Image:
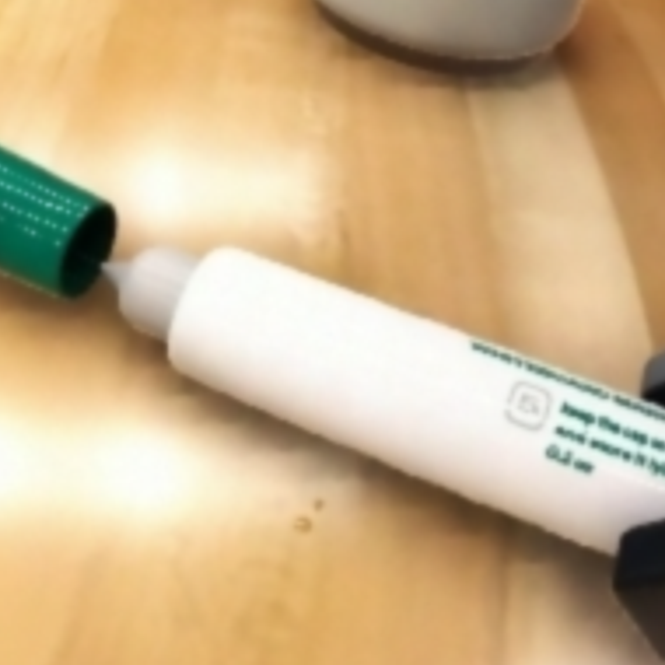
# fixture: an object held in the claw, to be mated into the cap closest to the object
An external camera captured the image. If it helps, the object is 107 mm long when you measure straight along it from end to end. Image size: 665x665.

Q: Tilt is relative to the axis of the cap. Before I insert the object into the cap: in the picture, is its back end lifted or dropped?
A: Lifted
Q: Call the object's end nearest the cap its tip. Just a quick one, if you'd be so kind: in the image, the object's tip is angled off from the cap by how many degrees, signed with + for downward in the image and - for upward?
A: +2°
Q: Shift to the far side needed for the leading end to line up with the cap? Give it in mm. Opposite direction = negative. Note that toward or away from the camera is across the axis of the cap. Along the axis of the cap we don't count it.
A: -1.4
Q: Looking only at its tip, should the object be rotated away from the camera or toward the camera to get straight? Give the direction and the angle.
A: Toward the camera, 2°
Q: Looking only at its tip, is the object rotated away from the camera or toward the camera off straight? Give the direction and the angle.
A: Away from the camera, 2°
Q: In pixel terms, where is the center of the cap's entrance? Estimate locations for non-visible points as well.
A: (89, 251)
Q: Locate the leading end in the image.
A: (102, 266)
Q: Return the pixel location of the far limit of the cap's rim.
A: (106, 260)
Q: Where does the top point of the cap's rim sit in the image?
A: (109, 207)
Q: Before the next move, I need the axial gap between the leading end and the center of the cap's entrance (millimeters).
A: 2.1 mm
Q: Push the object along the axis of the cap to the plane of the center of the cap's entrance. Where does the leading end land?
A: (89, 260)
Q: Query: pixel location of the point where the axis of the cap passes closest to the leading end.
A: (101, 257)
